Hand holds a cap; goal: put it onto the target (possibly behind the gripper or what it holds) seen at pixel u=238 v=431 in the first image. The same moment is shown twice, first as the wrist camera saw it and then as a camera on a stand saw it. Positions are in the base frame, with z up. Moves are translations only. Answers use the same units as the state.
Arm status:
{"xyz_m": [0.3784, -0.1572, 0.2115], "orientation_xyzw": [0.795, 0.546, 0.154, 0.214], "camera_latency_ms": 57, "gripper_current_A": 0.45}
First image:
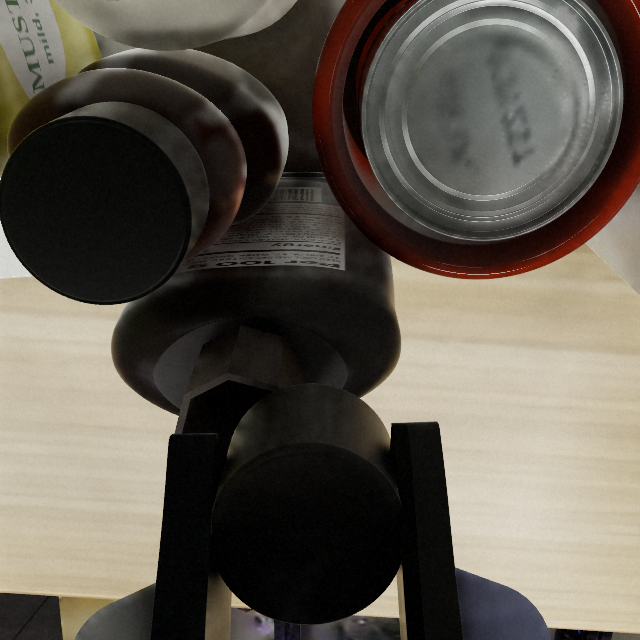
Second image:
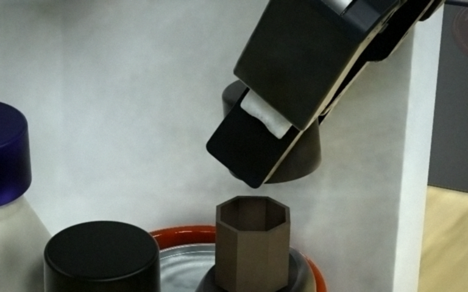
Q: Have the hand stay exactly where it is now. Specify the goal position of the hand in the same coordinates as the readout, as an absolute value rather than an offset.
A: [0.3784, -0.1572, 0.2115]

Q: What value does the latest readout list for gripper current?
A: 0.45 A

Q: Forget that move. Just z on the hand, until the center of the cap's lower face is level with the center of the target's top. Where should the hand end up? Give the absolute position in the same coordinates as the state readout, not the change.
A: [0.3784, -0.1572, 0.2004]
